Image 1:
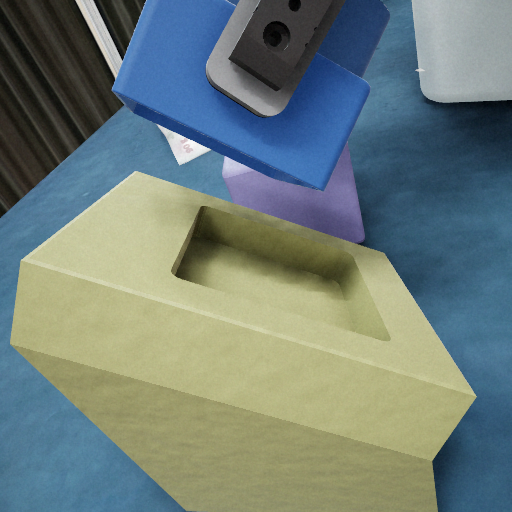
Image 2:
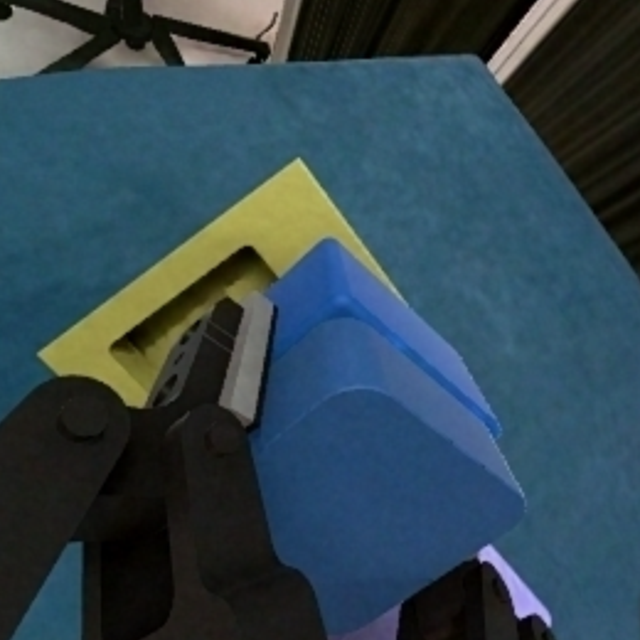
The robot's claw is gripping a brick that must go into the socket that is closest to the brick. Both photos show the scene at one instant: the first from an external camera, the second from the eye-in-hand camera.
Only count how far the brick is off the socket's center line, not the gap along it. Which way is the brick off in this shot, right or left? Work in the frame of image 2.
It's off to the right.
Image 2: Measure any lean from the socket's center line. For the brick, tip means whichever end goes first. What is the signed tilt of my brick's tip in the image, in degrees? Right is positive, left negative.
-7°
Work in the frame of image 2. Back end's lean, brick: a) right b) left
a
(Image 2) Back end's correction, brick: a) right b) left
b
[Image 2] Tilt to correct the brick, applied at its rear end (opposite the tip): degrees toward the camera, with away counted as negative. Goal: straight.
14°
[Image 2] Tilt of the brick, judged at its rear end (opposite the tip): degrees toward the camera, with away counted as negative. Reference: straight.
-14°
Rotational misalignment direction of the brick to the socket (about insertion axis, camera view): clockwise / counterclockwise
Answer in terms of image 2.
counterclockwise
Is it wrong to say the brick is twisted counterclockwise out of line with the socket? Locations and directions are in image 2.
No
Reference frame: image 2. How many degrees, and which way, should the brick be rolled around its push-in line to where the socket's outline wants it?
8° clockwise.
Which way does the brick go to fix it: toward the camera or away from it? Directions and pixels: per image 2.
Away from the camera, 18.4 mm.
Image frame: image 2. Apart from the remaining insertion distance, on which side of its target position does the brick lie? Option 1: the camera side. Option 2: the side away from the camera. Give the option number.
1
